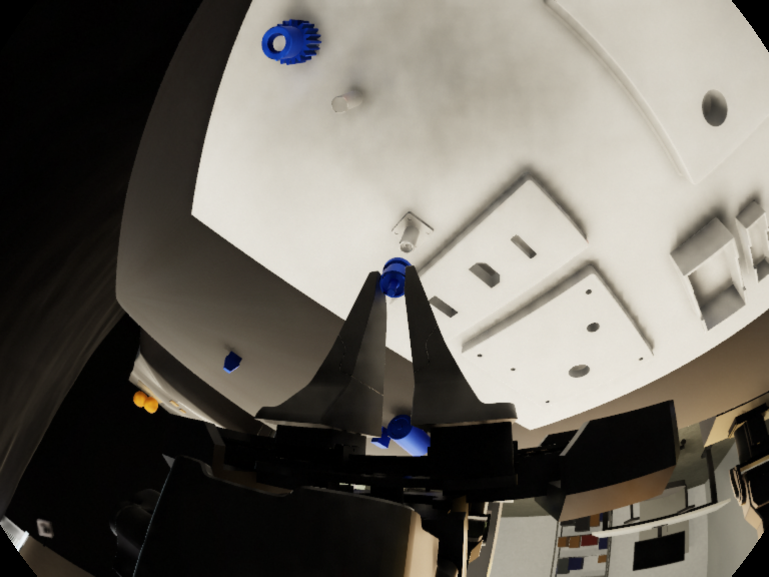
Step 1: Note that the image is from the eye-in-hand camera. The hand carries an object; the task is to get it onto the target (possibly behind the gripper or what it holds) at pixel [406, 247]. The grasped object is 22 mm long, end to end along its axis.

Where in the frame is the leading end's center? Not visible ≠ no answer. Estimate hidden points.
[398, 270]
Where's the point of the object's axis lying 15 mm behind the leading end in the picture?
[393, 284]
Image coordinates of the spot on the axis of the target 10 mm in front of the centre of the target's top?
[401, 259]
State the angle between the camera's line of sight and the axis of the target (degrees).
37.0
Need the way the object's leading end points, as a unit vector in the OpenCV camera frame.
[0.18, -0.46, 0.87]
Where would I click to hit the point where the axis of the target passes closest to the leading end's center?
[399, 265]
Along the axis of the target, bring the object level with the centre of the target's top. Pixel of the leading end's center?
[404, 253]
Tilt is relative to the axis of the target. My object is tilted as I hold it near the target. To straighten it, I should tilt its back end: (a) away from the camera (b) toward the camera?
a
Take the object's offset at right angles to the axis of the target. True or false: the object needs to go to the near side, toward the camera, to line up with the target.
True
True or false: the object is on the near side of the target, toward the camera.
False
